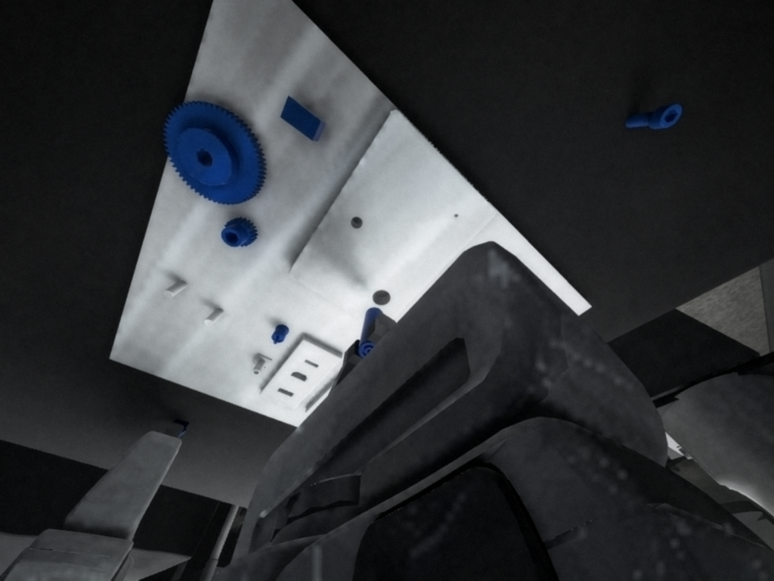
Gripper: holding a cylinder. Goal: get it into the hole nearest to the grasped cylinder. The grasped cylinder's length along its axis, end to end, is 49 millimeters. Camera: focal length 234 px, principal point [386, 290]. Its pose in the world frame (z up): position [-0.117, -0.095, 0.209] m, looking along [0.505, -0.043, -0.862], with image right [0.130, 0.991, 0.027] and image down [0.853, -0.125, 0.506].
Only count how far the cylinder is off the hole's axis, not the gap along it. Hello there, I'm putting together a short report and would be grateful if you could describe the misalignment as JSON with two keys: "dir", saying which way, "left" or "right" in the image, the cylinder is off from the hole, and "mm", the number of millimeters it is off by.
{"dir": "left", "mm": 6}
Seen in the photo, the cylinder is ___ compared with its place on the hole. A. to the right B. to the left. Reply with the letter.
B
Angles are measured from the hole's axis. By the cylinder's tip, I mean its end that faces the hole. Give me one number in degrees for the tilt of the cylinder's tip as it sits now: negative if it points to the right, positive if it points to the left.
-2.8°
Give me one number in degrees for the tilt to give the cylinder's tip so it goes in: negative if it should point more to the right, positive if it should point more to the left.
+2.8°
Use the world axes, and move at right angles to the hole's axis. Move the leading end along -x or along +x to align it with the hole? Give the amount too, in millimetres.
-x, 5 mm
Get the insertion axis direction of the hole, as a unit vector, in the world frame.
[0.00, 0.00, -1.00]
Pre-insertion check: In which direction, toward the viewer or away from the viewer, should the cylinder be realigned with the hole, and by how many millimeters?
Toward the viewer, 6 mm
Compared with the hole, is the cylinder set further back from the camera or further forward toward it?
Further back
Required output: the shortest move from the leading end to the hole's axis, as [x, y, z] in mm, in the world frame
[-4.8, 7.1, 0.0]
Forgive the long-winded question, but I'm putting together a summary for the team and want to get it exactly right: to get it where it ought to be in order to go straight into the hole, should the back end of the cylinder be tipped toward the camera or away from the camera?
Away
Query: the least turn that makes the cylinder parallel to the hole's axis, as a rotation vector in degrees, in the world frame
[-2, 6, 0]
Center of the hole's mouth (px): [381, 297]
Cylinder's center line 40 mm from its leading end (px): [370, 343]
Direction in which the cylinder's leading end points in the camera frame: [0.02, -0.42, 0.91]
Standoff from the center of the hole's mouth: 19 mm
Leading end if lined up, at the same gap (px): [381, 309]
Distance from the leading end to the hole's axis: 9 mm
